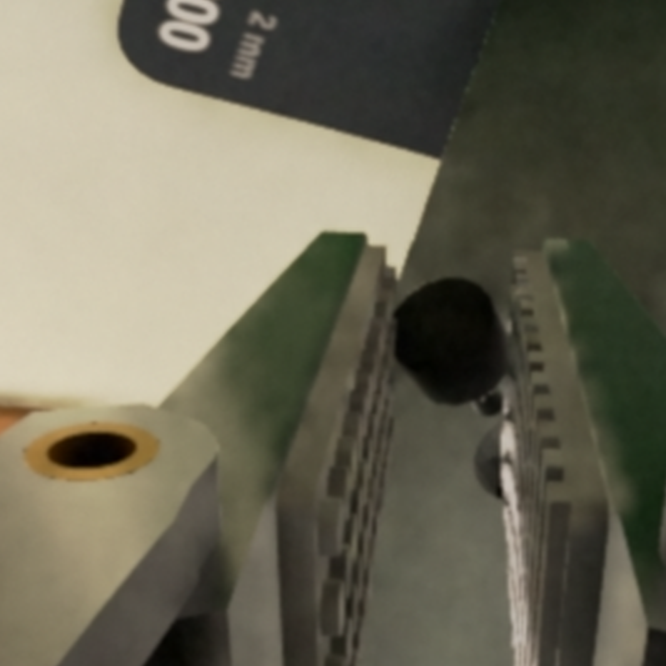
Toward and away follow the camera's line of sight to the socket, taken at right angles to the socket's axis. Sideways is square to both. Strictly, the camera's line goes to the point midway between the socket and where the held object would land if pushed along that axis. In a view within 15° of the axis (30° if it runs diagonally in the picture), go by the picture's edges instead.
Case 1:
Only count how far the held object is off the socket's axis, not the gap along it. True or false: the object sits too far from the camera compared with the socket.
False
